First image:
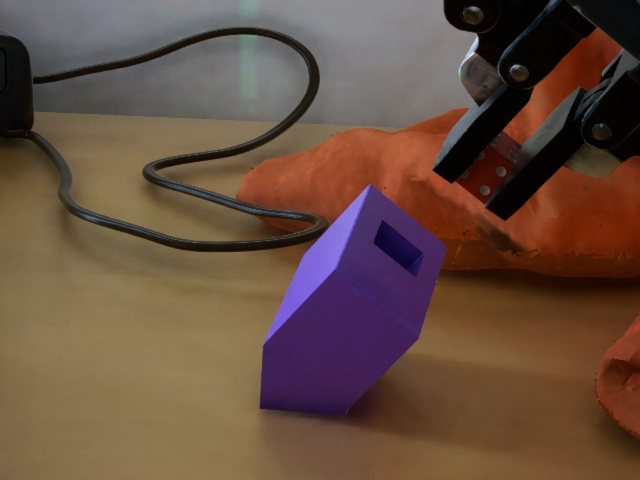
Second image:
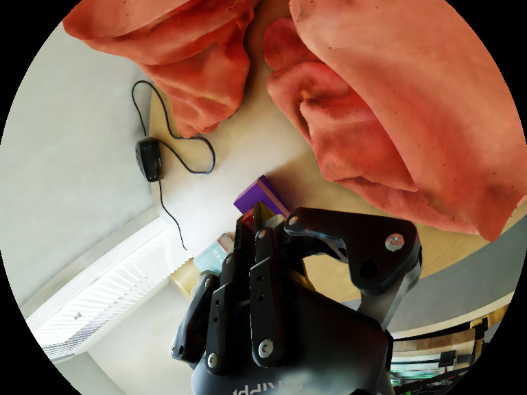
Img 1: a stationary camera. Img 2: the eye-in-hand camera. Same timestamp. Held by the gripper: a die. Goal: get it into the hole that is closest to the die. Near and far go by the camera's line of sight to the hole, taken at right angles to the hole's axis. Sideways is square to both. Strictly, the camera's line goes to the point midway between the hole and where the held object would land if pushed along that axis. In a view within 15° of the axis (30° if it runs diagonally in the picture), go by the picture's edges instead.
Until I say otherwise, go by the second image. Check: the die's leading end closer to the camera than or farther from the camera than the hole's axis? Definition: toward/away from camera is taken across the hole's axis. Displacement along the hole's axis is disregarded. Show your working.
The second image: leading end at [257, 215], hole at [260, 211]
The first image: leading end at [472, 182], hole at [399, 248]
Let g be the gap along the axis, d the offset away from the second image's camera, and s the offset to the right in the second image
s ≈ -2.0 mm
In the second image it looks 4.0 mm out along the axis: 0.33 g + 0.94 d + 0.02 s = 4.0
In the first image it looks 27.1 mm out along the axis: 0.9 g - 0.33 d - 0.28 s = 27.1
Solving: g = 27.5 mm, d = -5.4 mm
Answer: closer
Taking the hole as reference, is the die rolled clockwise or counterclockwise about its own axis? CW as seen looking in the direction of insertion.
clockwise
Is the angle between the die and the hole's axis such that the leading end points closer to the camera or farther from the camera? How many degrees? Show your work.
Leading end at [257, 215]
10 mm back along its center line: [256, 221]
If it were straight, that would be at [256, 220]
The difference has a component of 0.9 px farther from the camera
At about 1.28 px/mm, that's 0.9 / 1.28 = 0.7 mm
Its back end leans asin(0.7 / 10) = 4° that way, so its leading end points closer to the camera
Answer: 4° closer
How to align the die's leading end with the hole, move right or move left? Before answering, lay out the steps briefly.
Leading end at [257, 215], hole at [260, 211]
Gap along the axis ≈ 27.4 mm
Pushed straight in, it lands at [259, 205]
Its miss has a component of 2.2 px left
Scale that way ≈ 1.1 px/mm
Offset = 2.2 / 1.1 = 2.0 mm
Answer: right
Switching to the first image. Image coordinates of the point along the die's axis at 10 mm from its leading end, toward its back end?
[494, 156]
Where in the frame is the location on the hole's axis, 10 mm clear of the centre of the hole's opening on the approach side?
[421, 224]
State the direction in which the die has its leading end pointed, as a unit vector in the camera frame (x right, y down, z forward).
[-0.55, 0.68, 0.48]
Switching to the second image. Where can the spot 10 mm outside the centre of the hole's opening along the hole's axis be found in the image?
[260, 214]
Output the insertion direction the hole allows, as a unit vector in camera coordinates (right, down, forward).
[0.04, -0.26, 0.97]
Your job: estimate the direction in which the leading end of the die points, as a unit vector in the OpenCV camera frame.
[0.06, -0.32, 0.94]
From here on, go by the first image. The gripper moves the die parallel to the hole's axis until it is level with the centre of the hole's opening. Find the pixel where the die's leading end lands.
[409, 247]
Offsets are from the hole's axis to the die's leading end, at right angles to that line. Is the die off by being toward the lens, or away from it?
Away from the lens, 5.5 mm.
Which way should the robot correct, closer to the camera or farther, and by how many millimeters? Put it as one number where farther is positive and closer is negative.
-5.5 mm
